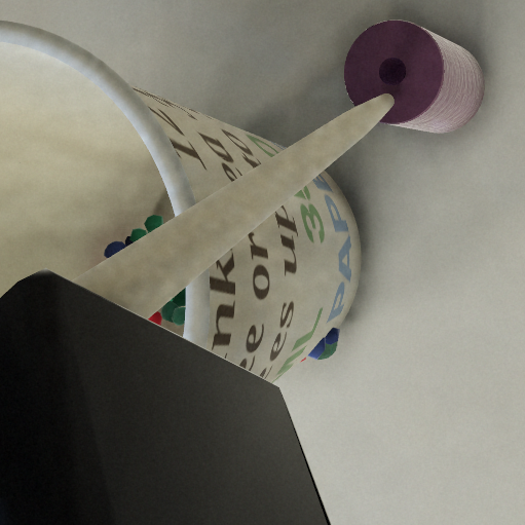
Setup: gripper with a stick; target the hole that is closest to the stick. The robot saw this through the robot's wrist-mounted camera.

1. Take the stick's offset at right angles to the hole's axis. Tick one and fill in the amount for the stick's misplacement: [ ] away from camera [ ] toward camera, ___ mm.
Toward camera, 1.7 mm

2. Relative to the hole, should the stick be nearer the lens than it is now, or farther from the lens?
Farther

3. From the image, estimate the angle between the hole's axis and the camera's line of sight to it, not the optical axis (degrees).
18.9 deg

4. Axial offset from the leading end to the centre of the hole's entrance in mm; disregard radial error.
3.2 mm

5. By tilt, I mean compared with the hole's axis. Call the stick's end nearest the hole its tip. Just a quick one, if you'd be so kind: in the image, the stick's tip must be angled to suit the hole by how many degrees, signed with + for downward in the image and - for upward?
+6.0°

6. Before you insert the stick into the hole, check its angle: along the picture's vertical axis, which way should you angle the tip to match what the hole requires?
Down

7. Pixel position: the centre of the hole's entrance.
(392, 71)

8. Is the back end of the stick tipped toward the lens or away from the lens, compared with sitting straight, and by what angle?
Toward the lens, 13.4°

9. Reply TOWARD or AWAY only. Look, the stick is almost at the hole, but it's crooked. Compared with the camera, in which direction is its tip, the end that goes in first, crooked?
AWAY

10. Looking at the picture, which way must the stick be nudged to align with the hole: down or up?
Up

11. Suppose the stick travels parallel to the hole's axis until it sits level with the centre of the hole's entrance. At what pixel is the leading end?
(391, 102)

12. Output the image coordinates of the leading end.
(386, 101)

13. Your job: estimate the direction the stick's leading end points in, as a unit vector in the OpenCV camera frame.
[0.17, -0.06, 0.98]
